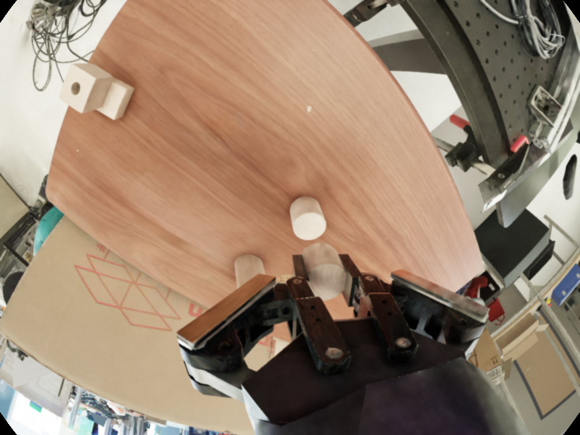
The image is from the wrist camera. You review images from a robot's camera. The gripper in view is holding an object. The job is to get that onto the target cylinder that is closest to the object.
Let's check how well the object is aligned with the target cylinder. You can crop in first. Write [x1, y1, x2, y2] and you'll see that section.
[220, 180, 370, 330]
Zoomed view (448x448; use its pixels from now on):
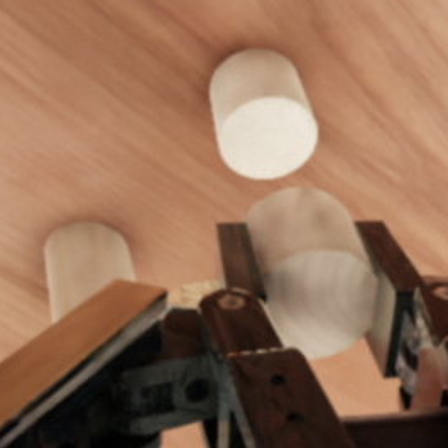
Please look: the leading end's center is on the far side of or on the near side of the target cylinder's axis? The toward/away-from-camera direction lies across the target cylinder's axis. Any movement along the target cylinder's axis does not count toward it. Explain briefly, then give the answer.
Leading end at (295, 238), target cylinder at (268, 140)
Gap along the axis ≈ 38.2 mm
Pushed straight on, it lands at (271, 148)
Its miss has a component of 8.4 px to the far side
Scale that way ≈ 2.79 px/mm
Offset = 8.4 / 2.79 = 3.0 mm
Final answer: far side
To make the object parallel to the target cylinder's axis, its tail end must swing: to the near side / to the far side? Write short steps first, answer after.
Leading end at (295, 238)
20 mm back along its center line: (309, 281)
If it were straight, that would be at (311, 297)
The difference has a component of 14.1 px to the near side
At about 2.9 px/mm, that's 14.1 / 2.9 = 4.9 mm
Its tail end leans asin(4.9 / 20) = 14° that way, so its leading end points to the far side
Final answer: far side
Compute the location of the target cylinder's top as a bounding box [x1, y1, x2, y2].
[218, 97, 317, 180]
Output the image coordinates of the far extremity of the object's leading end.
(308, 284)
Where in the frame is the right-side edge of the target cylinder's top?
(317, 126)
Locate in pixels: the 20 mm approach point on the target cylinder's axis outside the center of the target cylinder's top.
(280, 183)
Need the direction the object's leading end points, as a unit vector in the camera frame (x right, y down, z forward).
[-0.05, -0.32, 0.94]
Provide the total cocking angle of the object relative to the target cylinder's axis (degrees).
14
